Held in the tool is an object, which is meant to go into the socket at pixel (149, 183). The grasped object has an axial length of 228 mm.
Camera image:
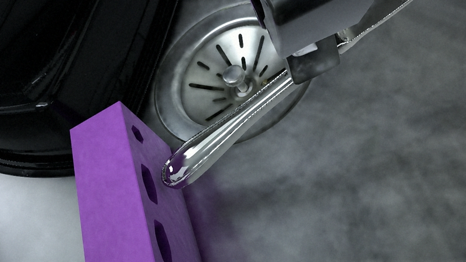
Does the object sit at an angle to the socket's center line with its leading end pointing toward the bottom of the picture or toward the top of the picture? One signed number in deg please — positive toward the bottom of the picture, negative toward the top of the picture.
9

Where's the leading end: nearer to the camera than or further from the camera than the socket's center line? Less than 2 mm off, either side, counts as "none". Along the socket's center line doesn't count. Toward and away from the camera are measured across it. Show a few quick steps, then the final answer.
Leading end at [165, 180], socket at [149, 183]
Gap along the axis ≈ 3.0 mm
Pushed straight in, it lands at [160, 183]
Its miss has a component of 9.8 px further from the camera
Scale that way ≈ 0.67 px/mm
Offset = 9.8 / 0.67 = 14.6 mm
=> Further

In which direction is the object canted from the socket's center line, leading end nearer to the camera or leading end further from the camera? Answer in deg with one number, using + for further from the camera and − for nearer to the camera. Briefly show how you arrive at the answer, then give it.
If it were straight, the object would be seen about 71° from end-on
It's seen about 56° from end-on
Its back end leans 71 - 56 = 15° nearer to the camera, so its leading end points further from the camera
=> 15
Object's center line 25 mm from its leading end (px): [197, 154]
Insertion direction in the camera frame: [-0.87, 0.48, 0.15]
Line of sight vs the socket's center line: 70°
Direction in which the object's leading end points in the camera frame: [-0.71, 0.57, 0.41]
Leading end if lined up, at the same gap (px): [154, 180]
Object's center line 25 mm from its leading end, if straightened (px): [206, 158]
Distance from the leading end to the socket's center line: 14.7 mm
